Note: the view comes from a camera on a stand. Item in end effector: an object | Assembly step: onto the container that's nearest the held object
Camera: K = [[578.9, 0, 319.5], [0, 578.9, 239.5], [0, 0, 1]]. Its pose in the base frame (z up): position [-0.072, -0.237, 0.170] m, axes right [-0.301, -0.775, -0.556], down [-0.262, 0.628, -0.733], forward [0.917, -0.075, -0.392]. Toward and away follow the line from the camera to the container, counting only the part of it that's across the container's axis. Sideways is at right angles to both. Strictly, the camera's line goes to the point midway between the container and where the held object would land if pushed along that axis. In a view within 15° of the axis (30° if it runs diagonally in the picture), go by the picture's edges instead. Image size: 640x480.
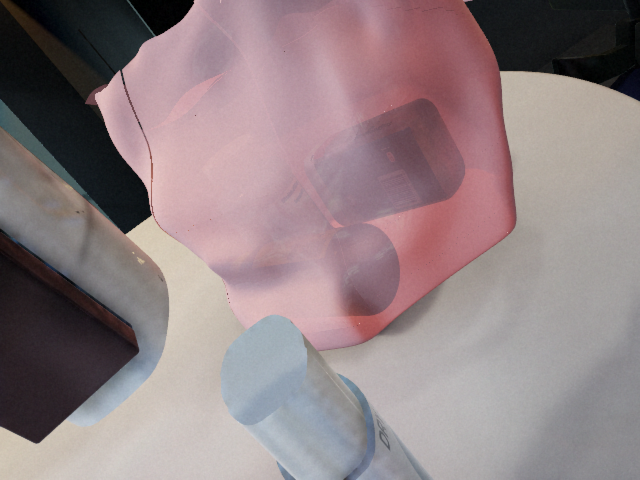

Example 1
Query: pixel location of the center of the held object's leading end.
[109, 326]
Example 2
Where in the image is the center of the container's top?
[260, 363]
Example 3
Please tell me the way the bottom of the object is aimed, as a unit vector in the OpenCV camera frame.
[0.52, 0.62, 0.58]
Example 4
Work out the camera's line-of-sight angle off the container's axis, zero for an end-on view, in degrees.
61°
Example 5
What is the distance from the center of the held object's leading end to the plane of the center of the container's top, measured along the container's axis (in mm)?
36 mm
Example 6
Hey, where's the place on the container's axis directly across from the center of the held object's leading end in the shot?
[165, 259]
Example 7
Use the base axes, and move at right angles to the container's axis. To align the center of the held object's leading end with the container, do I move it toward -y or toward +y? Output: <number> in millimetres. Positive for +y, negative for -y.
-15
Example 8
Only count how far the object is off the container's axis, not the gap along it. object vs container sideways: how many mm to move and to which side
18 mm, right
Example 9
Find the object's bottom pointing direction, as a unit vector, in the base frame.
[0.22, -0.05, -0.98]
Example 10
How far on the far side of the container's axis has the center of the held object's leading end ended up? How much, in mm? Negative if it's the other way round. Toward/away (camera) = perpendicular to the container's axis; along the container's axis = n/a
-10
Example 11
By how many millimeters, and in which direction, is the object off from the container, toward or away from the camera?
10 mm toward the camera
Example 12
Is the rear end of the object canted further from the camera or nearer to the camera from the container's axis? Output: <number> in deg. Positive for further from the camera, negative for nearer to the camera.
-12
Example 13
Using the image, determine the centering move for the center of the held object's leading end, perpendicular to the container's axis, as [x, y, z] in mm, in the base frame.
[13.8, -14.9, 0.0]
